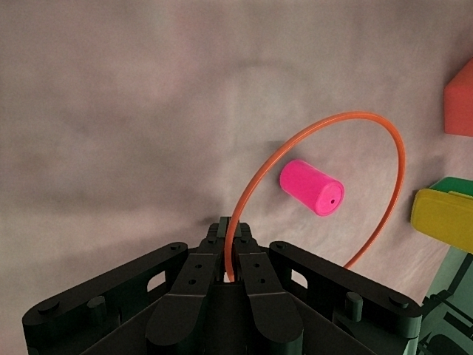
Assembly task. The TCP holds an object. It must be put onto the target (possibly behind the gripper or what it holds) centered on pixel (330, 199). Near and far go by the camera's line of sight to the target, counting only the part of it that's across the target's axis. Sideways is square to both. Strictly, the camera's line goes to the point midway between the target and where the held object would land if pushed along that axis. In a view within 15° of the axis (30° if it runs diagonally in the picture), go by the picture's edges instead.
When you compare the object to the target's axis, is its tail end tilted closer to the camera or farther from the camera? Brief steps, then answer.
If it were straight, the object would be seen about 57° from end-on
It's seen about 59° from end-on
Its tail end leans 59 - 57 = 2° farther from the camera, so its leading end points closer to the camera
So: Farther
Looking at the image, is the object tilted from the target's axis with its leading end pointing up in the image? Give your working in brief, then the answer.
Leading end at (323, 222)
10 mm back along its center line: (335, 231)
If it were straight, that would be at (335, 230)
The difference has a component of 0.7 px down in the image
At about 1.57 px/mm, that's 0.7 / 1.57 = 0.4 mm
Its tail end leans asin(0.4 / 10) = 2° that way, so its leading end points up in the image
So: Yes
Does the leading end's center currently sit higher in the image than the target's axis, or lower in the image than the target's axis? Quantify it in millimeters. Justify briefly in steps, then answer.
Leading end at (323, 222), target at (330, 199)
Gap along the axis ≈ 6.1 mm
Pushed straight on, it lands at (317, 217)
Its miss has a component of 22.1 px down in the image
Scale that way ≈ 1.43 px/mm
Offset = 22.1 / 1.43 = 15.5 mm
So: 15.5 mm lower
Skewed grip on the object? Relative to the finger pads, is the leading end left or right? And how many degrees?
Can't tell exactly from this view: somewhere between 35° left and 6° right. A closer look or another angle would help.
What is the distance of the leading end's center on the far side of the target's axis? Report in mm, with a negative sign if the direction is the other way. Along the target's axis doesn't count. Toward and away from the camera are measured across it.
-0.7
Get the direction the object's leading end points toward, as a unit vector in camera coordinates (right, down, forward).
[-0.39, -0.40, 0.83]
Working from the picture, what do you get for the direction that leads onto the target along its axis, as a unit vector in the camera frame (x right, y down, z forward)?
[-0.39, -0.35, 0.85]
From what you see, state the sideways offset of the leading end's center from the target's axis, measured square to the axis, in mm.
15.4
